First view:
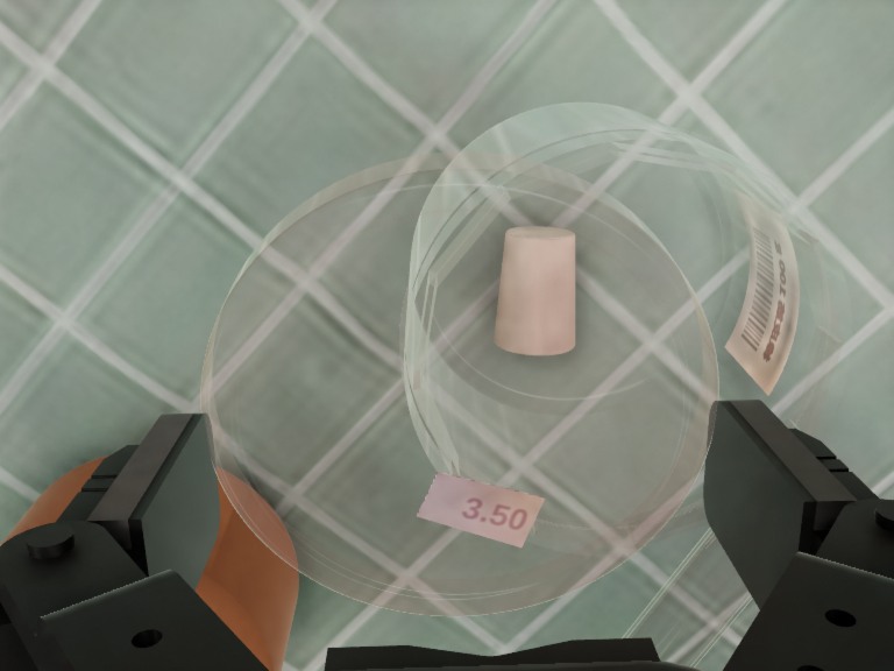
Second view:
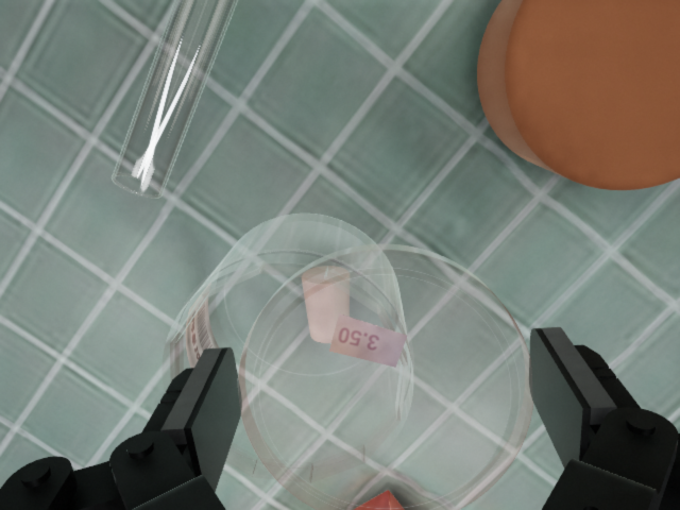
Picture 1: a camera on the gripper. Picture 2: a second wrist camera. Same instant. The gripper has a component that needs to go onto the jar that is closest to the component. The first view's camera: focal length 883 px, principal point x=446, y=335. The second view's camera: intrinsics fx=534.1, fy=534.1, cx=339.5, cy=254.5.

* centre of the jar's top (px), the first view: x=627, y=366
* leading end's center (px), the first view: x=459, y=392
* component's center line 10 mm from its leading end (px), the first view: x=461, y=423
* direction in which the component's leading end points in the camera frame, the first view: [-0.03, -0.45, 0.89]
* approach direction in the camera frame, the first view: [-0.03, -0.35, 0.94]
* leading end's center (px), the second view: x=382, y=381
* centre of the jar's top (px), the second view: x=286, y=383
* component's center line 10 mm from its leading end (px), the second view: x=383, y=396
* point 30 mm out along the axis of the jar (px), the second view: x=270, y=444
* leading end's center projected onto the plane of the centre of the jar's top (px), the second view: x=382, y=372
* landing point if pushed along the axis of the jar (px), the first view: x=458, y=379
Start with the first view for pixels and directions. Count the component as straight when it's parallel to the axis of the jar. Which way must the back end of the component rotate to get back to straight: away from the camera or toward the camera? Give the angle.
Toward the camera, 6°
